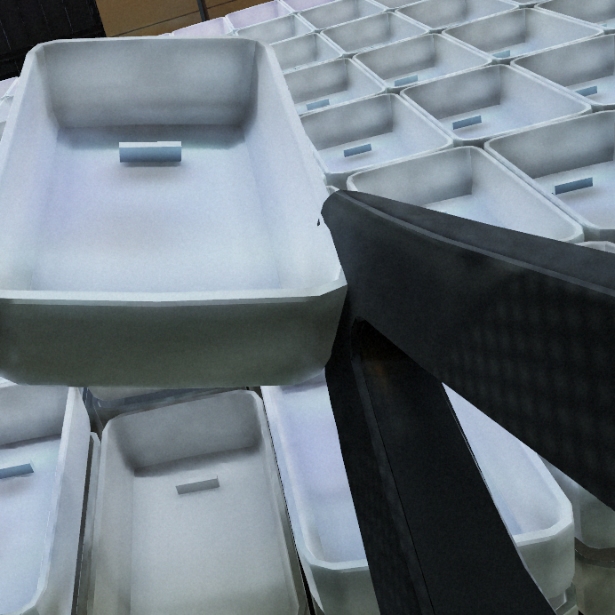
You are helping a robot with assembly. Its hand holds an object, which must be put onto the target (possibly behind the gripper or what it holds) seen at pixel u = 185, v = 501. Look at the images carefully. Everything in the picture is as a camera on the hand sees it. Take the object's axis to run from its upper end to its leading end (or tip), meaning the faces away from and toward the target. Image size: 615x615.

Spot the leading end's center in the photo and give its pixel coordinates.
(152, 235)

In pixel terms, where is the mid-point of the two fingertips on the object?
(155, 246)

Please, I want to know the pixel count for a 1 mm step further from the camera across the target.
4.0

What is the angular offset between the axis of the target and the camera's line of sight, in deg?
42

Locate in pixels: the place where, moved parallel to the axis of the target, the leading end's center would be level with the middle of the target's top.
(252, 550)

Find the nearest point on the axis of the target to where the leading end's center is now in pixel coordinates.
(82, 215)

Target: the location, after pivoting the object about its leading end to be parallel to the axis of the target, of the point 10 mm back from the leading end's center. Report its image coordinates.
(132, 174)

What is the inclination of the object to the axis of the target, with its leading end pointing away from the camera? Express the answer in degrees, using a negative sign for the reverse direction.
16

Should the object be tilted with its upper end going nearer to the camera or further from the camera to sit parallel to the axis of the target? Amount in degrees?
16° further

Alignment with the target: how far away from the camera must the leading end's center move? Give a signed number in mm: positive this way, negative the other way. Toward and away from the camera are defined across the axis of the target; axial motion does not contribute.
15.5

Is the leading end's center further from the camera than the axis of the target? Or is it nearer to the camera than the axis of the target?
nearer

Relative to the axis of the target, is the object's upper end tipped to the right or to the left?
right

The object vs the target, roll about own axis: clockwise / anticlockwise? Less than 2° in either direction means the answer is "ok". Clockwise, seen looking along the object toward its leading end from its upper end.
ok
